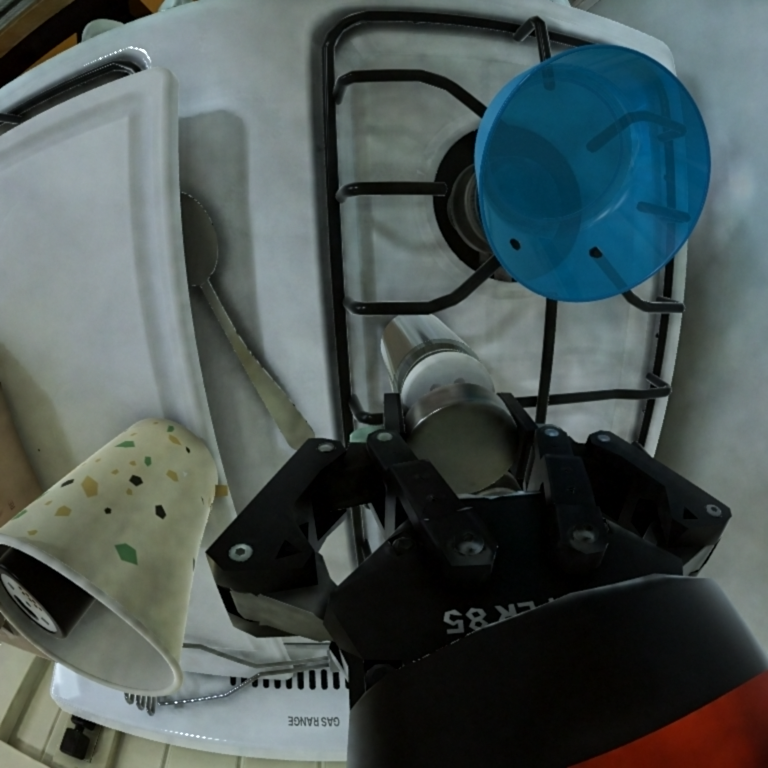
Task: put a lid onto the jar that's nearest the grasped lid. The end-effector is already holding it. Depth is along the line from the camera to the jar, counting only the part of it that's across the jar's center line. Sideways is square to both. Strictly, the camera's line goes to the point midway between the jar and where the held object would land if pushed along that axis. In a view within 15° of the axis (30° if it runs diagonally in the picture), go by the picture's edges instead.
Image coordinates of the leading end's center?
(456, 431)
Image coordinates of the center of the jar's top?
(450, 401)
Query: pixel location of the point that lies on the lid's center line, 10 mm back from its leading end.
(461, 446)
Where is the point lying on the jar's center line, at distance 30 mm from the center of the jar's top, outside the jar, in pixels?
(470, 436)
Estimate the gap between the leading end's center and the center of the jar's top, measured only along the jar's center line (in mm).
10.2 mm
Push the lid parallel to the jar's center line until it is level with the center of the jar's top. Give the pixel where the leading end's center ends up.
(450, 420)
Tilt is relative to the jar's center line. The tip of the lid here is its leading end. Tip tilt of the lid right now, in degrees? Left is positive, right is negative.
-6°
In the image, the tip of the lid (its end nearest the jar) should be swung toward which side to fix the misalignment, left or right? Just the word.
left
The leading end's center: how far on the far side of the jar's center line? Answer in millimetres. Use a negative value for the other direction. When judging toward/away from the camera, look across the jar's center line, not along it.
7.4
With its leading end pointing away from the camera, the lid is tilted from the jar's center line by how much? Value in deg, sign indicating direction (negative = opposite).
-5
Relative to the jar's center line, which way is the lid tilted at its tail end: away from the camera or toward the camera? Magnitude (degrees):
away, 5°
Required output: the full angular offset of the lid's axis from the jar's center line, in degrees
7°
